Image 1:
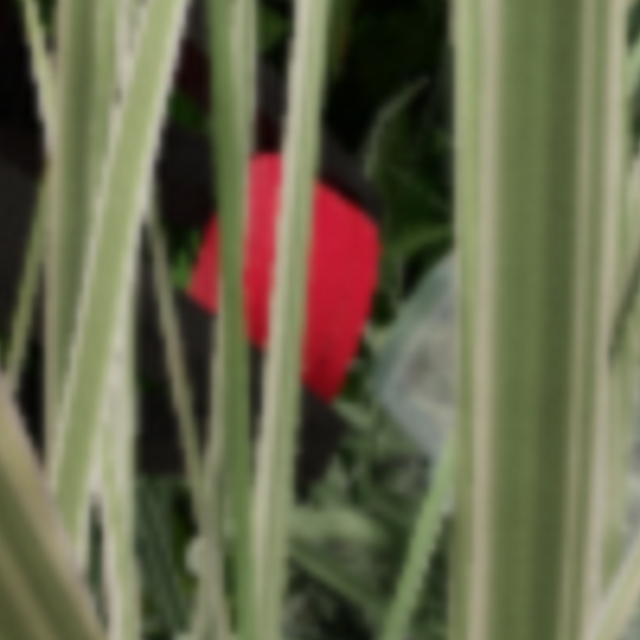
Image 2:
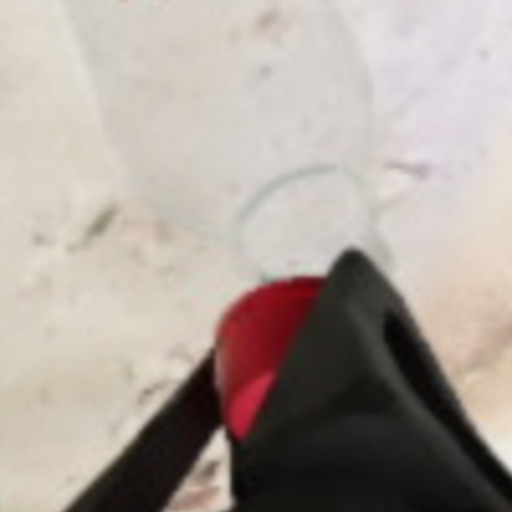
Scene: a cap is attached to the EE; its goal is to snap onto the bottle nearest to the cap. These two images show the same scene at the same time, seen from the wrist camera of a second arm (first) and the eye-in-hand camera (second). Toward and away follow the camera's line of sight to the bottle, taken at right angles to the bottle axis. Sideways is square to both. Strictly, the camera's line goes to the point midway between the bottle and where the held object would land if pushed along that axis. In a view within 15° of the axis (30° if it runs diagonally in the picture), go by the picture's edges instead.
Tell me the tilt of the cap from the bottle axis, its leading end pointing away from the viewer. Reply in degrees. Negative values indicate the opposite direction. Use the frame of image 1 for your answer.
0
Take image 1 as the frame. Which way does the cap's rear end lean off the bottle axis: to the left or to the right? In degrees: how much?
Left, 13°
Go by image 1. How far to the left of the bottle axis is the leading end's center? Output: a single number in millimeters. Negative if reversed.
11.7
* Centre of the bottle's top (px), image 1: [425, 322]
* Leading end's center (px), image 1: [326, 336]
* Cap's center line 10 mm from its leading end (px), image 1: [269, 296]
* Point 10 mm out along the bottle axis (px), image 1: [377, 268]
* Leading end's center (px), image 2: [297, 332]
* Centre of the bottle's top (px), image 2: [335, 284]
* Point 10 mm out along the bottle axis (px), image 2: [355, 321]
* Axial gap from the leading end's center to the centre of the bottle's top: 10.0 mm
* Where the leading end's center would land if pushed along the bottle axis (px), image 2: [279, 294]
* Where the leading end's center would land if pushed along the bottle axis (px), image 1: [374, 389]
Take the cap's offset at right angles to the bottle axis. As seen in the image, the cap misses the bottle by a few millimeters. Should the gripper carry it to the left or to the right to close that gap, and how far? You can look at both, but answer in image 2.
To the right, 10.6 mm
